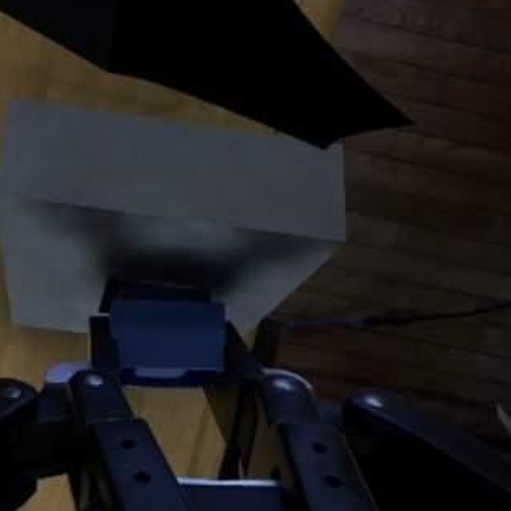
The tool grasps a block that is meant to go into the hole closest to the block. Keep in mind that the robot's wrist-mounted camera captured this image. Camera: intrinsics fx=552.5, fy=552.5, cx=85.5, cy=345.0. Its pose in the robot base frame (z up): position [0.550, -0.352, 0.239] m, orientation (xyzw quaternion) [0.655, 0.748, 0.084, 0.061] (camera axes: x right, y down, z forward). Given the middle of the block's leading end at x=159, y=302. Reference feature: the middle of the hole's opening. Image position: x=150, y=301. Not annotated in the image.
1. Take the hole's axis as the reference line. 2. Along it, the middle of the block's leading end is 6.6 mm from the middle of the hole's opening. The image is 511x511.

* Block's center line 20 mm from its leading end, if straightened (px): x=155, y=364
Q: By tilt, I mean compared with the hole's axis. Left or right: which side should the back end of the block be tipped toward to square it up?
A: Left
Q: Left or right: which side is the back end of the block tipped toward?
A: Right
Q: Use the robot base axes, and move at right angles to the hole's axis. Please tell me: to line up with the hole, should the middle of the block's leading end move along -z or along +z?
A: -z
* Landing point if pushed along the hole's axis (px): x=161, y=283
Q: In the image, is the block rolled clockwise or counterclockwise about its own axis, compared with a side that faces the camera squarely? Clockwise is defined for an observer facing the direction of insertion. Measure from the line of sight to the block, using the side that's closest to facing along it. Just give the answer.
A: Clockwise
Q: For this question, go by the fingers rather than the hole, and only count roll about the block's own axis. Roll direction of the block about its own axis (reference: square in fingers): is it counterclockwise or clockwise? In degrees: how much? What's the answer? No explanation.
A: Counterclockwise, 1.9°
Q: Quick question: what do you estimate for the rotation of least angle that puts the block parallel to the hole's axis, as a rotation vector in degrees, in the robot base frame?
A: [2, -3, -4]
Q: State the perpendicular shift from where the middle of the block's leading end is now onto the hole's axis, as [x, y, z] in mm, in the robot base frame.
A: [7.5, -0.3, -13.3]
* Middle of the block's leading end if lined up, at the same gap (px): x=149, y=319
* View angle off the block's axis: 71.3°
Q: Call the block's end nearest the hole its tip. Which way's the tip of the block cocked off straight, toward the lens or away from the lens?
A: Toward
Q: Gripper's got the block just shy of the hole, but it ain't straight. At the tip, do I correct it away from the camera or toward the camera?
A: Away
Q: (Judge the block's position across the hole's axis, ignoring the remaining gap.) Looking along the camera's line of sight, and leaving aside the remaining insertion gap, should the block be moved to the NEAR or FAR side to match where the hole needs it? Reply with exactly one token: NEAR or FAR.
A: FAR
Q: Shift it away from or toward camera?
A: Away
